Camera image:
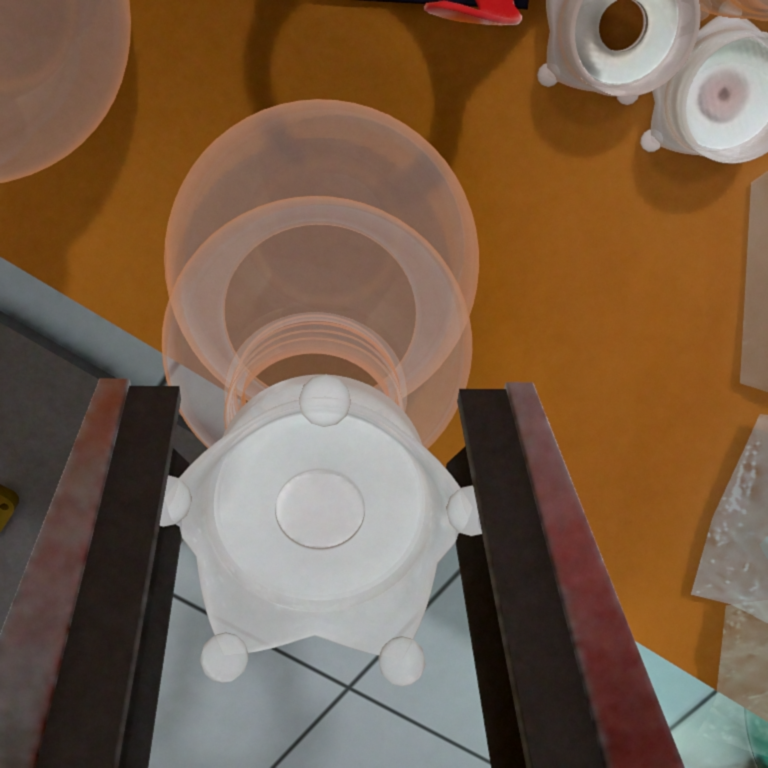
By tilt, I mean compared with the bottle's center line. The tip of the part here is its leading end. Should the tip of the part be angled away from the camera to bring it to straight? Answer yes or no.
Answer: no
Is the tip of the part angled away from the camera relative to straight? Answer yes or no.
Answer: yes
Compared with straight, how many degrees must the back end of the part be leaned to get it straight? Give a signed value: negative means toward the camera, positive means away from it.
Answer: +8.9°
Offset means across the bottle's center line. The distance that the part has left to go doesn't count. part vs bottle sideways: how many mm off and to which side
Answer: 2.1 mm, right
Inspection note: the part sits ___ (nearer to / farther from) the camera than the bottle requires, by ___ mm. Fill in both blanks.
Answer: Nearer to, 2.0 mm
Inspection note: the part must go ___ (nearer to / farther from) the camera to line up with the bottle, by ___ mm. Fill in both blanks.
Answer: Farther from, 2.0 mm
